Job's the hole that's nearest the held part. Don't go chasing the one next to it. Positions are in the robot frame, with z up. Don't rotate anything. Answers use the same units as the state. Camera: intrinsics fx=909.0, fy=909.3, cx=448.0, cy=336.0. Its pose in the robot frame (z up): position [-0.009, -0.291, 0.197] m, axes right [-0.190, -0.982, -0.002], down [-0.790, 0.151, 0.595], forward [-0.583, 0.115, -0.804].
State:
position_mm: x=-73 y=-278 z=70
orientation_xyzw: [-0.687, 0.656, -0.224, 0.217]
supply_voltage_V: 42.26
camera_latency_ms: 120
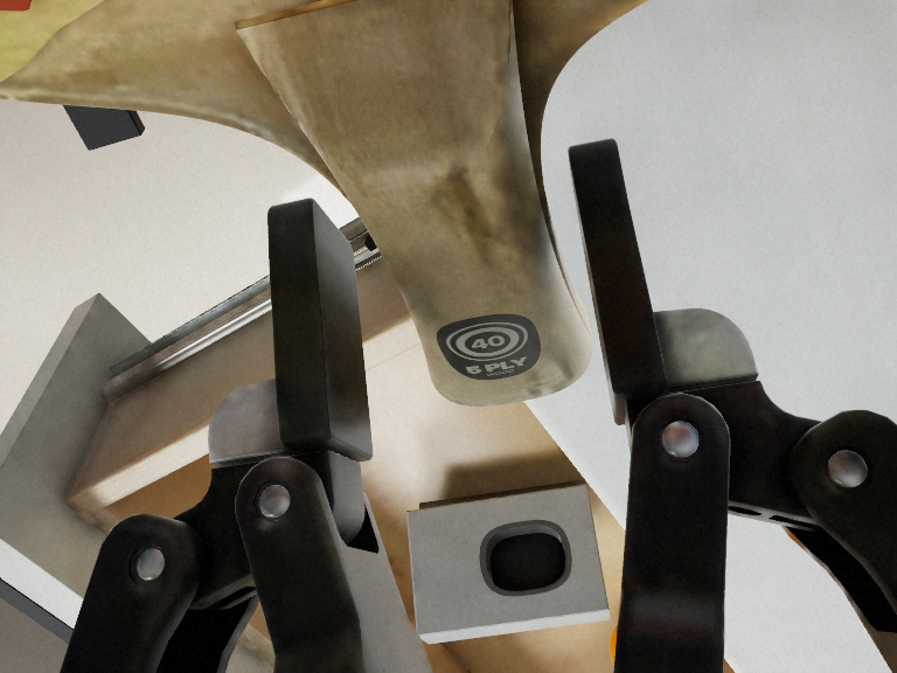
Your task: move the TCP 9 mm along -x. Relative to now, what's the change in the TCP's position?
x=-9 y=0 z=0
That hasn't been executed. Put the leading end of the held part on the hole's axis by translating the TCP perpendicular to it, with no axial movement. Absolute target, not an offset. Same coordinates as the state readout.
x=-65 y=-256 z=54
